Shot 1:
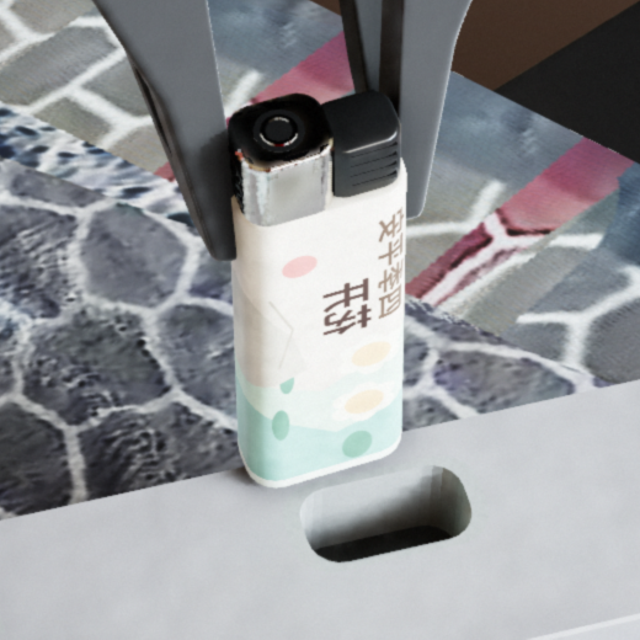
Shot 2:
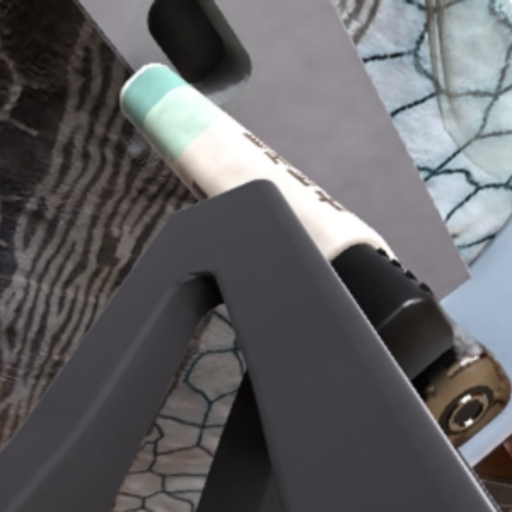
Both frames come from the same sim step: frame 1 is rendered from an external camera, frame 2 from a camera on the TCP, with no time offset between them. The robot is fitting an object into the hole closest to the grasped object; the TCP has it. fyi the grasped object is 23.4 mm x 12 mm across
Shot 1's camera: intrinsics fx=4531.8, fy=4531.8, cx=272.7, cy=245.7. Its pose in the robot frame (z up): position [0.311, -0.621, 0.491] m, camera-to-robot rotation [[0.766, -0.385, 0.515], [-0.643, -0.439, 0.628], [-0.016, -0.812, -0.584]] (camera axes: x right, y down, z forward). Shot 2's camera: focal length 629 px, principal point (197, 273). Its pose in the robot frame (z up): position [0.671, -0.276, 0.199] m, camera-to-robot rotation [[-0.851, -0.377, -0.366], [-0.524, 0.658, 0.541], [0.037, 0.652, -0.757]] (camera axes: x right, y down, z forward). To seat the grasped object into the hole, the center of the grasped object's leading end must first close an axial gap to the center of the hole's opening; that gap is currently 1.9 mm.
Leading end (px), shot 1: (319, 441)
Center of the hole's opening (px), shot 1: (386, 513)
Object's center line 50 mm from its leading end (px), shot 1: (318, 250)
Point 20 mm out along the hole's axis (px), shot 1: (392, 434)
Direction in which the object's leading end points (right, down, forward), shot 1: [0.01, 0.55, 0.83]
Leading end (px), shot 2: (169, 118)
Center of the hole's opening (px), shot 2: (201, 46)
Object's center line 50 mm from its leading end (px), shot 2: (294, 239)
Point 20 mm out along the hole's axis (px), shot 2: (239, 73)
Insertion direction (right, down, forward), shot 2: [-0.31, -0.51, 0.80]
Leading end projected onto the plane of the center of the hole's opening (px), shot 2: (167, 115)
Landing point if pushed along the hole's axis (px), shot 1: (319, 448)
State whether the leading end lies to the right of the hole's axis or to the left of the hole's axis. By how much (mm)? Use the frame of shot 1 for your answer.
Left, 10.2 mm
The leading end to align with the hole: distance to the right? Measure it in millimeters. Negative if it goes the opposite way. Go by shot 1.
+10.2
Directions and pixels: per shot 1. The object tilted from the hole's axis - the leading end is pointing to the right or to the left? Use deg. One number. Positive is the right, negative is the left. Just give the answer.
+2
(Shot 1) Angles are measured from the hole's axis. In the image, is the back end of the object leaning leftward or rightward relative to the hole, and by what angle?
Leftward, 2°
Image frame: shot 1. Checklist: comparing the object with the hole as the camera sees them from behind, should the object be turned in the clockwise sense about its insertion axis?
Yes
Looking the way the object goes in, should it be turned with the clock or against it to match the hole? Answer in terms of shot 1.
With it
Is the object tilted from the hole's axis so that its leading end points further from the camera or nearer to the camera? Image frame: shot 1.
Further
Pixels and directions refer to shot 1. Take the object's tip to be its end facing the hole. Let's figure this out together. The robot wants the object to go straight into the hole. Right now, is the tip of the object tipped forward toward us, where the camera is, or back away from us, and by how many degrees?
Back away from us, 3 degrees.
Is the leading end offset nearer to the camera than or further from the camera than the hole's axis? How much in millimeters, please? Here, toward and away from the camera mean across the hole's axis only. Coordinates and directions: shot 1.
Further, 10.4 mm
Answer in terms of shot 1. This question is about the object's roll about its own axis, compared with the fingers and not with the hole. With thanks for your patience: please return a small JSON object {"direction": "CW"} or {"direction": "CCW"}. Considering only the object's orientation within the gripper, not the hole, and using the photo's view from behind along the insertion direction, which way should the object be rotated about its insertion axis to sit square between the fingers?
{"direction": "CW"}
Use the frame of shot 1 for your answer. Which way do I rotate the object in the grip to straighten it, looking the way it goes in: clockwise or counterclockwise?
clockwise
